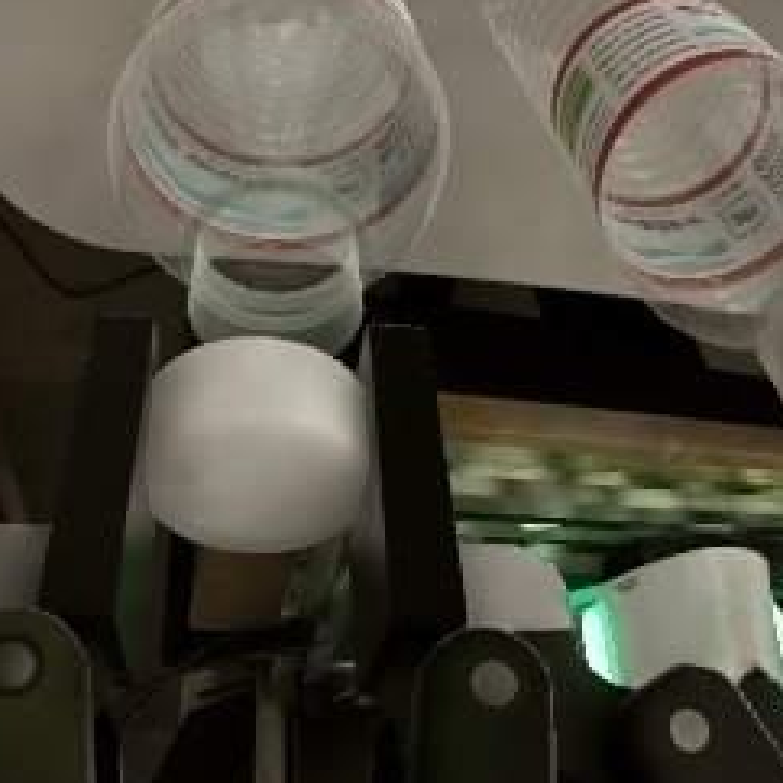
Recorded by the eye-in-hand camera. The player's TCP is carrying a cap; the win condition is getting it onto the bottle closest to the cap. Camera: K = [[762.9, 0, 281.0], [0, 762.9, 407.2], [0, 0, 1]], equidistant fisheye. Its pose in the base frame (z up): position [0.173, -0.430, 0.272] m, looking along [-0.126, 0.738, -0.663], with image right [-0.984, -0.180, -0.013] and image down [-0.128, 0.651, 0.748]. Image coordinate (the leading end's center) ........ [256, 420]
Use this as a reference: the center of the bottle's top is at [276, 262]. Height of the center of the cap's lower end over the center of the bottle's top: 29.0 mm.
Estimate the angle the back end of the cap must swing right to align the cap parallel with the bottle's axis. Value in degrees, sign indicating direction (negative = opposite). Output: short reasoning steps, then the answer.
Leading end at [256, 420]
10 mm back along its center line: [254, 487]
If it were straight, that would be at [253, 487]
The difference has a component of 1.0 px right
At about 8.84 px/mm, that's 1.0 / 8.84 = 0.1 mm
Its back end leans asin(0.1 / 10) = 1° that way, so its leading end points left
Answer: -1

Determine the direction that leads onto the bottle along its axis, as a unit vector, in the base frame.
[0.00, 0.00, -1.00]

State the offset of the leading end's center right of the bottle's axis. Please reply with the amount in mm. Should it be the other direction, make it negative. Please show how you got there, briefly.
Leading end at [256, 420], bottle at [276, 262]
Gap along the axis ≈ 29.0 mm
Pushed straight on, it lands at [263, 271]
Its miss has a component of 12.4 px left
Scale that way ≈ 6.78 px/mm
Offset = 12.4 / 6.78 = 1.8 mm
Answer: -1.8

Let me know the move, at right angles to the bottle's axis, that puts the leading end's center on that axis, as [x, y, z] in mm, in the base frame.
[-1.5, -2.1, 0.0]

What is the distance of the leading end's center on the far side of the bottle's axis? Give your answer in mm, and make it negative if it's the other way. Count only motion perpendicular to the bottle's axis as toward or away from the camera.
1.9

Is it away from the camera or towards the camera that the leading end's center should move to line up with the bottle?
towards

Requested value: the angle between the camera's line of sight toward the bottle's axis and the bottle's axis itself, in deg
38°

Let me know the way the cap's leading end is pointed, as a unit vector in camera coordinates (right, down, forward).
[0.00, -0.75, 0.67]

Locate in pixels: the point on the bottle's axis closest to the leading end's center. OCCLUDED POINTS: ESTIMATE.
[272, 410]
